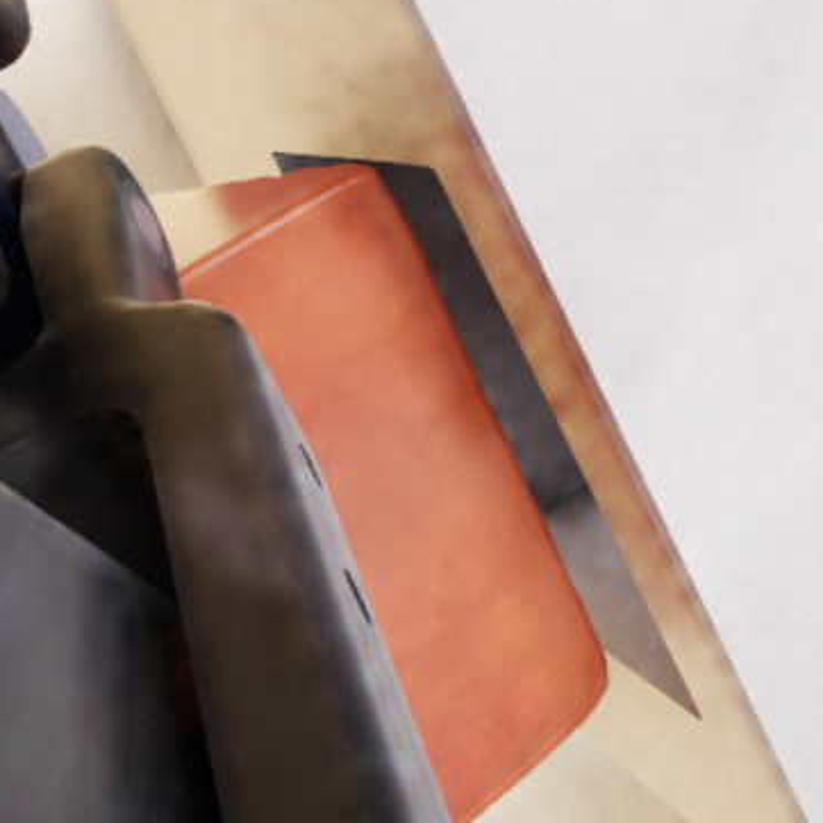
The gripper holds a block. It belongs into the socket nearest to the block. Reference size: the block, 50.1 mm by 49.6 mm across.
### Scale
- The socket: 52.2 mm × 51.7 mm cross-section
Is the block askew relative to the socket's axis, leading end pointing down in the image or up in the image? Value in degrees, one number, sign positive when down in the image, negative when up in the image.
-3
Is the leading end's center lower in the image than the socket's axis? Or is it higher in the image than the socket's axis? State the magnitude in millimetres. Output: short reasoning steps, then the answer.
Leading end at (353, 415), socket at (459, 399)
Gap along the axis ≈ 9.4 mm
Pushed straight in, it lands at (437, 365)
Its miss has a component of 41.0 px up in the image
Scale that way ≈ 10.57 px/mm
Offset = 41.0 / 10.57 = 3.9 mm
Answer: higher, 3.9 mm
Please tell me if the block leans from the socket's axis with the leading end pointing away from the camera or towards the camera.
away
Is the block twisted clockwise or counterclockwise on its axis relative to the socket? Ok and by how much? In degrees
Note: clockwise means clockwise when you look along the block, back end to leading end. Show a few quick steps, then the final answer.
Across its leading end, its midline runs from (240, 177) to (460, 640)
Matched to the socket, that would run from (240, 177) to (461, 640)
So it's rolled about 0°
Answer: 0°
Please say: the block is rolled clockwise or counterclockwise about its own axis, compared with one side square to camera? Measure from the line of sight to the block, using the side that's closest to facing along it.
clockwise
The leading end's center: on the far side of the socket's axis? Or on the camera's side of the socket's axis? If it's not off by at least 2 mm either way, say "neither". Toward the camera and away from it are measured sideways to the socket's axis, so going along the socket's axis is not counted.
neither
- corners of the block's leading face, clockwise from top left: (133, 196), (382, 151), (628, 688), (332, 603)
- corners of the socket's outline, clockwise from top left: (270, 151), (433, 165), (704, 723), (476, 558)
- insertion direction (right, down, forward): [0.84, -0.47, 0.27]
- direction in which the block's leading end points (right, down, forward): [0.74, -0.43, 0.51]
